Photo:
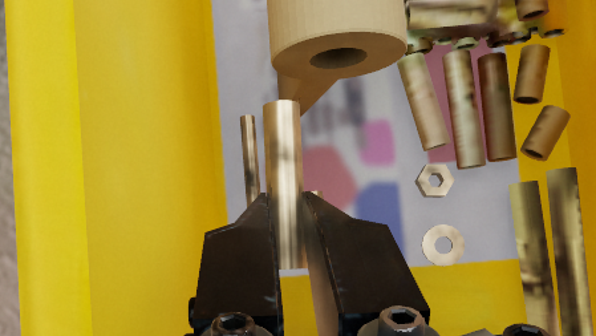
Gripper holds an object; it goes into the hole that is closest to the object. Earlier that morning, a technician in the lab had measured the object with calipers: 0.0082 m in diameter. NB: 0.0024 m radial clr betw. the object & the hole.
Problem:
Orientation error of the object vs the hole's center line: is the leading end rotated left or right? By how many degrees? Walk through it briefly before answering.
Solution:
Leading end at (281, 105)
30 mm back along its center line: (287, 237)
If it were straight, that would be at (290, 237)
The difference has a component of 2.7 px left
At about 4.49 px/mm, that's 2.7 / 4.49 = 0.6 mm
Its rear end leans asin(0.6 / 30) = 1° that way, so its leading end points right
Final answer: right, 1°

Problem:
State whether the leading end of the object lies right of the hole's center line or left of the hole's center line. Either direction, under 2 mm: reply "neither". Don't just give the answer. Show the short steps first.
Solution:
Leading end at (281, 105), hole at (338, 58)
Gap along the axis ≈ 10.1 mm
Pushed straight in, it lands at (278, 62)
Its miss has a component of 60.4 px left
Scale that way ≈ 4.41 px/mm
Offset = 60.4 / 4.41 = 13.7 mm
Final answer: left
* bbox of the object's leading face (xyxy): [262, 100, 299, 110]
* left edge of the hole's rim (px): (309, 61)
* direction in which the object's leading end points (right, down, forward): [-0.04, -1.00, 0.08]
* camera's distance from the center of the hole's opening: 14.0 cm
